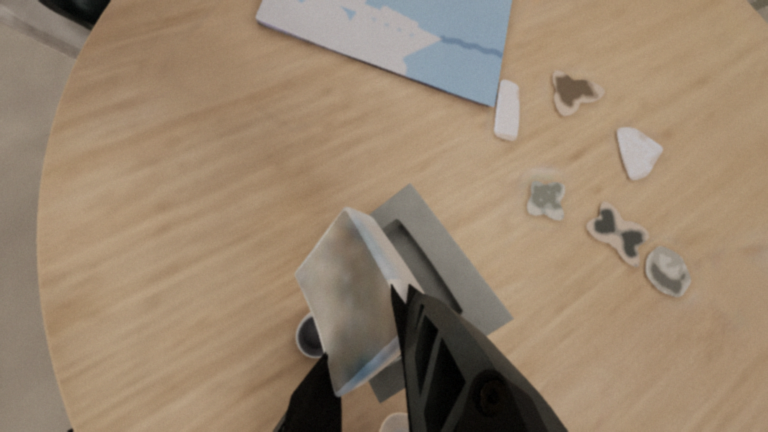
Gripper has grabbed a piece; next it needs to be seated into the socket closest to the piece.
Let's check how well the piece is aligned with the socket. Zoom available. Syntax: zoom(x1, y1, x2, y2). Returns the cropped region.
zoom(250, 170, 490, 410)
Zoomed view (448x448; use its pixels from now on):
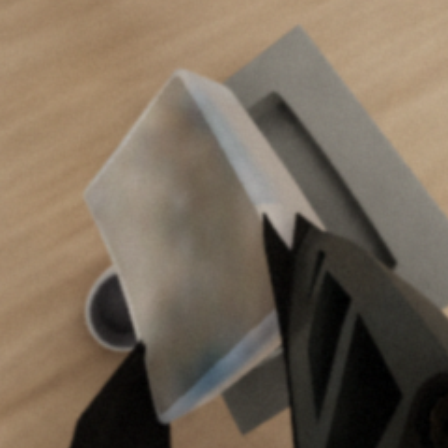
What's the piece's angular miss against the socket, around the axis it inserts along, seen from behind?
3 degrees counterclockwise
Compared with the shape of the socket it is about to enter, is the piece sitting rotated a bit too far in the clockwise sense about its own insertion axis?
No
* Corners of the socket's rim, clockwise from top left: (151, 181), (277, 86), (406, 270), (254, 370)
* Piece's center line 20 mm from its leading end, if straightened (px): (189, 236)
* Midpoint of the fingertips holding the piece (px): (220, 264)
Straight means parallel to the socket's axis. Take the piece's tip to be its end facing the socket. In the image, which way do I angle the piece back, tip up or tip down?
Tip up
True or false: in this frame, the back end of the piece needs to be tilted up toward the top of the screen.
False
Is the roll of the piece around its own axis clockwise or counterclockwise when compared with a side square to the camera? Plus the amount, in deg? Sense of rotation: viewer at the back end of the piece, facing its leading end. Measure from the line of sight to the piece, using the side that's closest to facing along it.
Counterclockwise, 34°
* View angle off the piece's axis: 37°
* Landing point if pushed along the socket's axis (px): (251, 225)
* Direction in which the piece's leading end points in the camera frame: [0.57, 0.21, 0.80]
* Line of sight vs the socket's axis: 17°
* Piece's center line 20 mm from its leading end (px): (170, 232)
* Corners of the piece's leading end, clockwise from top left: (231, 82), (364, 281), (213, 399), (123, 194)
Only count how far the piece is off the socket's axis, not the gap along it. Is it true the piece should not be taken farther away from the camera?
Yes
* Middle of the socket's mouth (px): (266, 221)
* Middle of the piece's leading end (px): (222, 230)
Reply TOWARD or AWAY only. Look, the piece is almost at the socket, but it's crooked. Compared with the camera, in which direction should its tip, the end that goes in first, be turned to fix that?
AWAY
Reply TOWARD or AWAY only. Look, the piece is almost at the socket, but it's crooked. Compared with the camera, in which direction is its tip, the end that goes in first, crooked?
TOWARD
